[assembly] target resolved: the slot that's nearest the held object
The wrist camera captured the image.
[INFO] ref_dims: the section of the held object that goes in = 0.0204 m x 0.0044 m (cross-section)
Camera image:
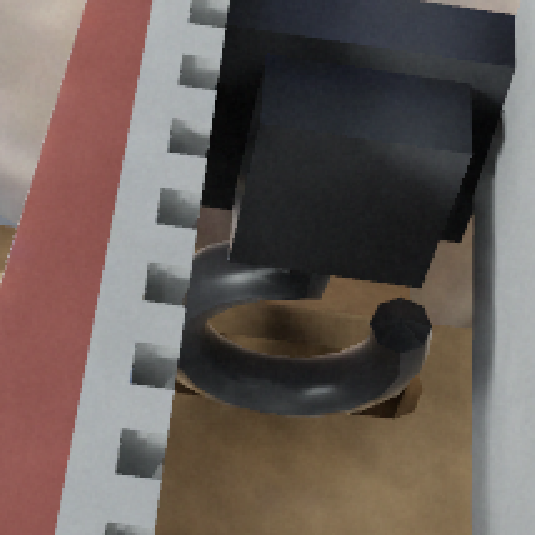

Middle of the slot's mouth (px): [289, 373]
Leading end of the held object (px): [268, 399]
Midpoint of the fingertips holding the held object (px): [363, 32]
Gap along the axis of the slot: 2.3 mm
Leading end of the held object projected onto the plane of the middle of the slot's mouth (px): [265, 410]
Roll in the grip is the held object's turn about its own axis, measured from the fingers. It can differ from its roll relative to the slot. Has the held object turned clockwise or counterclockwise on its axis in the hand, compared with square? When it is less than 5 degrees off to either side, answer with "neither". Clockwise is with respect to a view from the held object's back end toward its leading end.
neither
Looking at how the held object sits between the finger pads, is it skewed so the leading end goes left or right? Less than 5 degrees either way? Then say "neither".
neither
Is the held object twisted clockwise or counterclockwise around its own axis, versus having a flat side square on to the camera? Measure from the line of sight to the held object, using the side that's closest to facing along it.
Counterclockwise
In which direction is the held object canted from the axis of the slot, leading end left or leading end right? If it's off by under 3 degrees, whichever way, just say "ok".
ok
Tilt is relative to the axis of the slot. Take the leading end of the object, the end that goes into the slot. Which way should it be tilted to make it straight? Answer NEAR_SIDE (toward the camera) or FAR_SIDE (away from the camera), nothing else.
FAR_SIDE
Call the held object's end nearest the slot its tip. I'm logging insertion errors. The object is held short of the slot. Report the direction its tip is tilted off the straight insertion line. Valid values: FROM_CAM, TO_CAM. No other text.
TO_CAM
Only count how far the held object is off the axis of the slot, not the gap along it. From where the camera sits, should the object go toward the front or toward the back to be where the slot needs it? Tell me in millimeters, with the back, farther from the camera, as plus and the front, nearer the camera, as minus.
+3.3 mm
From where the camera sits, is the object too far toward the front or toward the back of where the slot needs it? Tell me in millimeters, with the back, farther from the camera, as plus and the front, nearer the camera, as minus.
-3.3 mm
